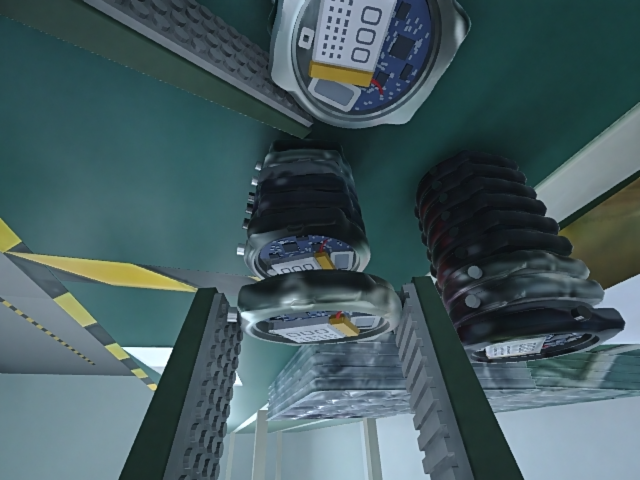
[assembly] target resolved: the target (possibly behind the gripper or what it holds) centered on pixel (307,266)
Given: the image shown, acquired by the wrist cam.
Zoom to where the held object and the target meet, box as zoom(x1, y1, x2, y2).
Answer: zoom(190, 70, 460, 340)
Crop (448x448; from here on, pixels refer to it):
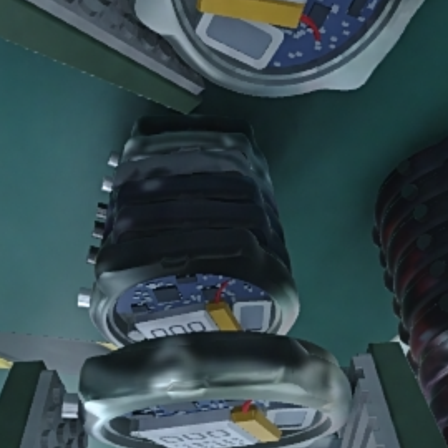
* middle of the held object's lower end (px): [214, 377]
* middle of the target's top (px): [194, 325]
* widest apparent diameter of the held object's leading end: 250 px
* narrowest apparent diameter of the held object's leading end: 84 px
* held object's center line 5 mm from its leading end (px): [215, 405]
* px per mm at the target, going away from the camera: 2.3
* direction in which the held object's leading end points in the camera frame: [-0.04, -0.87, 0.50]
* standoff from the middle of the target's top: 17.5 mm
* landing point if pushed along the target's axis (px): [211, 293]
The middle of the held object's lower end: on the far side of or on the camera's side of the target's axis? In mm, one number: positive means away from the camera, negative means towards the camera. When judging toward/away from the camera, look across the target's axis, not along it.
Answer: -12.6
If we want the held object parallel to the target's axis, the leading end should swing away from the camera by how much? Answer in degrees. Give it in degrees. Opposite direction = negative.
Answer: 5
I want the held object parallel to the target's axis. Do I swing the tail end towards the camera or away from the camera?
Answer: towards
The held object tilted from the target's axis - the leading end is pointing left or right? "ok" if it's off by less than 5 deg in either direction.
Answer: ok
